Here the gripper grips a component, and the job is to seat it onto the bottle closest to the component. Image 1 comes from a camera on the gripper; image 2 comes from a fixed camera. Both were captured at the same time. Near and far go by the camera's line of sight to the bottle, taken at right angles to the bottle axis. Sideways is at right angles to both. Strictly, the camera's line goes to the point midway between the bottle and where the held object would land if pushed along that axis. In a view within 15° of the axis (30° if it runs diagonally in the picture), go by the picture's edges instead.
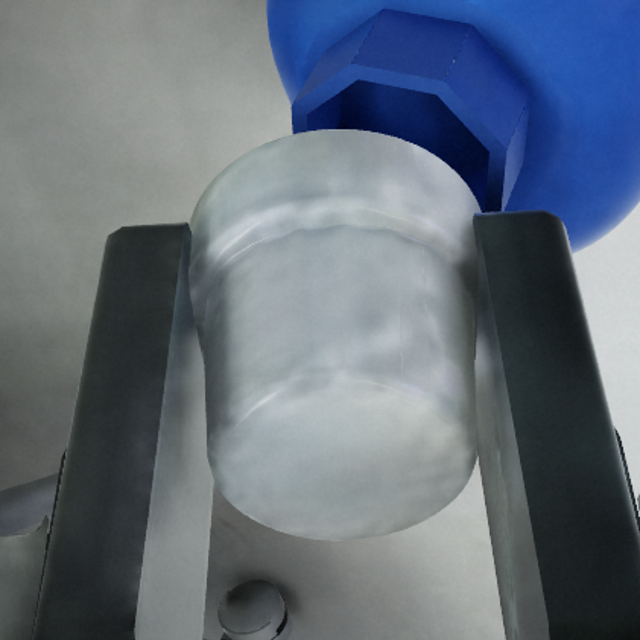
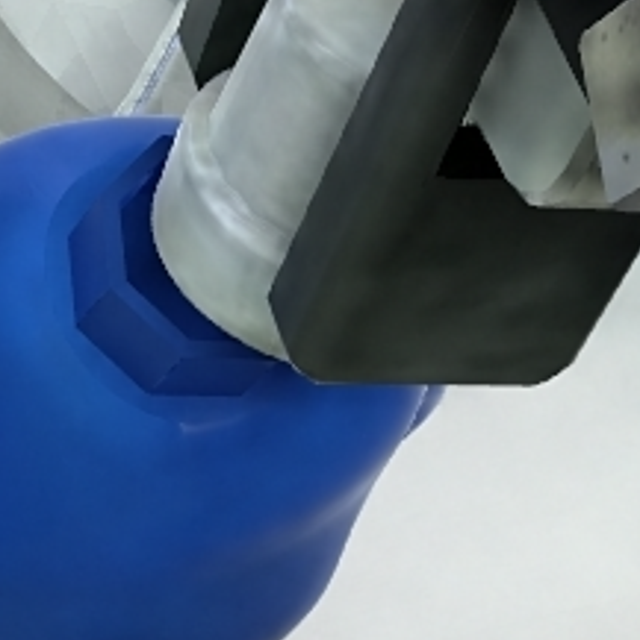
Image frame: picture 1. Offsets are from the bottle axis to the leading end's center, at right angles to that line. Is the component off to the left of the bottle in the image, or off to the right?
It's off to the left.
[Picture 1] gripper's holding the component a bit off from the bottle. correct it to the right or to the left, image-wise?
to the right
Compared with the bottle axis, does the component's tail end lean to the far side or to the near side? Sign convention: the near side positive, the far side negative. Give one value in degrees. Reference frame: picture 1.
+8.4
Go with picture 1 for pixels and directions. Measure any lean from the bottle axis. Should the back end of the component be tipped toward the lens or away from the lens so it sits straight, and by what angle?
Away from the lens, 8.4°
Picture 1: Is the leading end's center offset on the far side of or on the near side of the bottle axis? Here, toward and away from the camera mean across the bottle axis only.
far side
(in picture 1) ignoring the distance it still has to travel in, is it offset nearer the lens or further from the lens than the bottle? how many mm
further from the lens, 5.4 mm
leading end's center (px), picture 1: (336, 244)
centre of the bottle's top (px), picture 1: (394, 163)
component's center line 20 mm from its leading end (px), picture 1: (343, 431)
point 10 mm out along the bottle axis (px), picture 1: (354, 240)
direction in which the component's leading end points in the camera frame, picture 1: [-0.02, -0.73, 0.69]
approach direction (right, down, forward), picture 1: [0.35, -0.69, 0.63]
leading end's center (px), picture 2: (310, 254)
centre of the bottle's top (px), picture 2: (219, 246)
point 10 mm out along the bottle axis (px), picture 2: (267, 193)
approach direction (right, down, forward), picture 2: [-0.39, 0.38, 0.84]
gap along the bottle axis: 6.3 mm
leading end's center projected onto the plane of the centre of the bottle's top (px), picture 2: (279, 285)
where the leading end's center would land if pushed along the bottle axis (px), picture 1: (361, 197)
